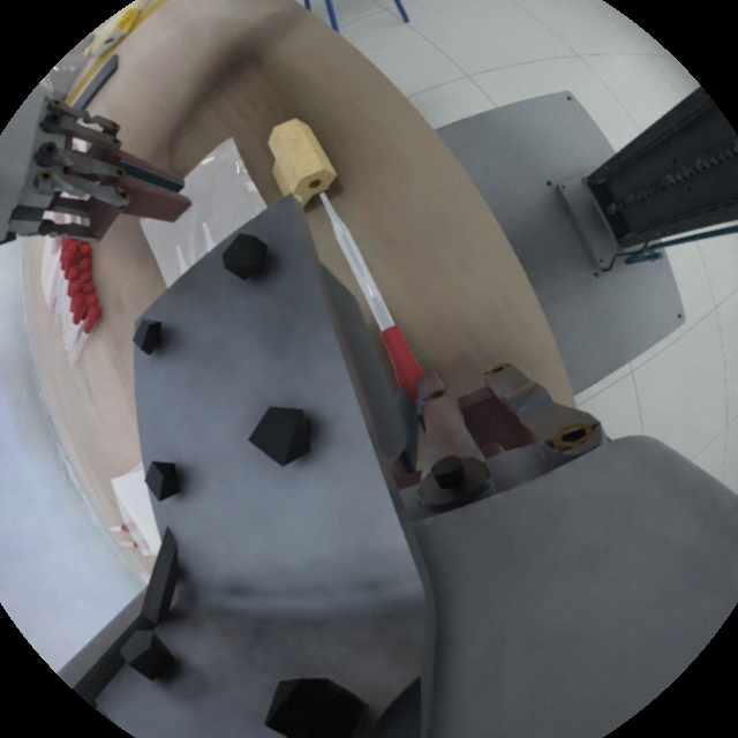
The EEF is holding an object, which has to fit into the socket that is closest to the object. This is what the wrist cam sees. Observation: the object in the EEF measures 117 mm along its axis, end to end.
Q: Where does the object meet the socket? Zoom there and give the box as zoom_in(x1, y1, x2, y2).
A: zoom_in(250, 140, 370, 260)
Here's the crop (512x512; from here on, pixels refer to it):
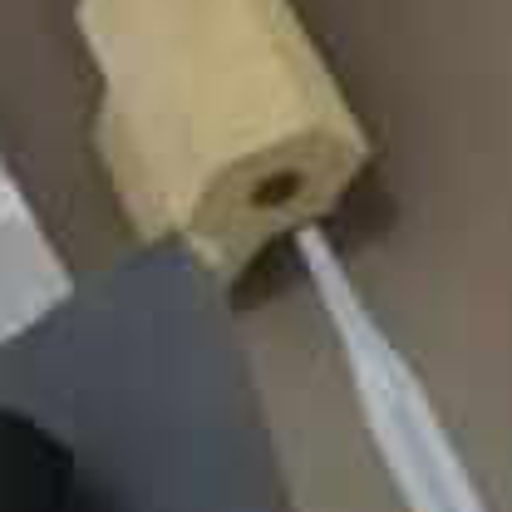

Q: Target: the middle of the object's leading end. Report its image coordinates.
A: [307, 233]

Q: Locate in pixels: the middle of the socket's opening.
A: [276, 190]

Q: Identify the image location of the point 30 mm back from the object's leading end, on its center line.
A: [408, 433]

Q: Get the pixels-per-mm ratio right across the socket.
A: 8.3

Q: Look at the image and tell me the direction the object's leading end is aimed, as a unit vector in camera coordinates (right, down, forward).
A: [-0.43, -0.90, -0.11]

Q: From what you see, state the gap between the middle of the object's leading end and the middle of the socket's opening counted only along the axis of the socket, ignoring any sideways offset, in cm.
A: 0.6 cm

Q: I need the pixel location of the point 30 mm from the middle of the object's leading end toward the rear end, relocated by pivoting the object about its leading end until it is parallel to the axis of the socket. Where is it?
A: [408, 432]

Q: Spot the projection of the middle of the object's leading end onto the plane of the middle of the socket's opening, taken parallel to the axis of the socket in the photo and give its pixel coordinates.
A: [287, 197]

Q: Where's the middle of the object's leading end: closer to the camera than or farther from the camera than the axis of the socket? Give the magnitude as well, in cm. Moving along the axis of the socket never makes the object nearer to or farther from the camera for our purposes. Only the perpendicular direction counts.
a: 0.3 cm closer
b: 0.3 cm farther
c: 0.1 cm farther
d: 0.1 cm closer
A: b

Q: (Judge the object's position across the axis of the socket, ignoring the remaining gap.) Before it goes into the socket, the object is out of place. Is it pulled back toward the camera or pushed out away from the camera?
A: Pushed out

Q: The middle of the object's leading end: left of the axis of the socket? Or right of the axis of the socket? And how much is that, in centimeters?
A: right, 0.1 cm

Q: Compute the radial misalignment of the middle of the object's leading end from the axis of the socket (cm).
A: 0.3 cm
